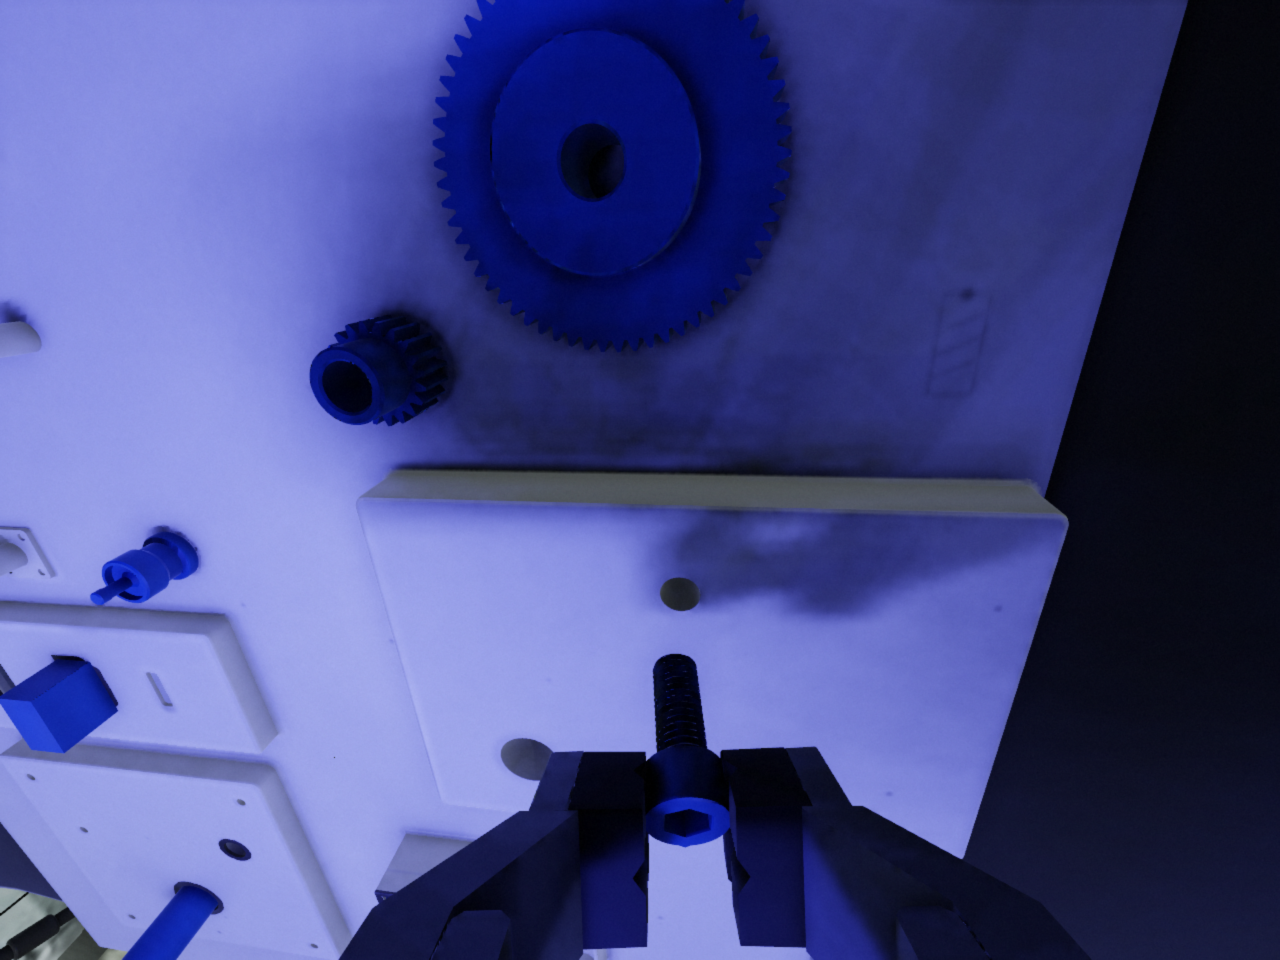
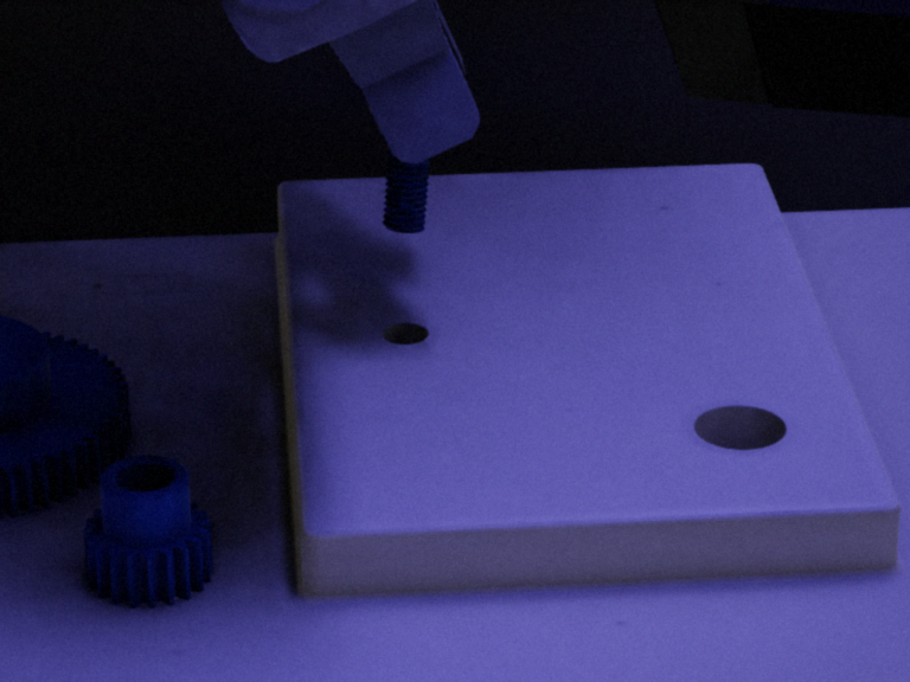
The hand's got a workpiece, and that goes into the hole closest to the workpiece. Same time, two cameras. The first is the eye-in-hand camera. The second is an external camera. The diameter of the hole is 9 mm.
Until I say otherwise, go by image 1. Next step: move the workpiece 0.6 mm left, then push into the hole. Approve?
Not yet. Swing the workpiece's rear end 9 degrees left and 5 degrees towards the camera, pivoting on its leading end. Then make that move, and push it straight in.
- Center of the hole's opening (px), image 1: (680, 594)
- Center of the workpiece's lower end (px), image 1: (674, 666)
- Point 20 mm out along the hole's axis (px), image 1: (672, 656)
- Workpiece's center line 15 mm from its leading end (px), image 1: (680, 739)
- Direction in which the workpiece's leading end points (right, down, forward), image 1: [0.00, -0.50, 0.87]
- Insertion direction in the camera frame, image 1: [0.14, -0.40, 0.90]
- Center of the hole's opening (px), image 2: (405, 333)
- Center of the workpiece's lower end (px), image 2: (403, 227)
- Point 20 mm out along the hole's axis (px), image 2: (403, 241)
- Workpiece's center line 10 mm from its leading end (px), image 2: (407, 177)
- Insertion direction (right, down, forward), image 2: [0.01, 0.89, 0.46]
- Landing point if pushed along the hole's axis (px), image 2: (405, 331)
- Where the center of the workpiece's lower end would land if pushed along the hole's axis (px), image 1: (682, 595)
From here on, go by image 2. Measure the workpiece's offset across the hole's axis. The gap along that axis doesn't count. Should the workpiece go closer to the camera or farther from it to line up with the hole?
Closer
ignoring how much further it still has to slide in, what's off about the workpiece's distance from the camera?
it's too far
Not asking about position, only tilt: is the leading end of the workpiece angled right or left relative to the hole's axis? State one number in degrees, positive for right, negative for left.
-5
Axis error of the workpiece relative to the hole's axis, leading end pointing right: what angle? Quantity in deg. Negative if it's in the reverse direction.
-5
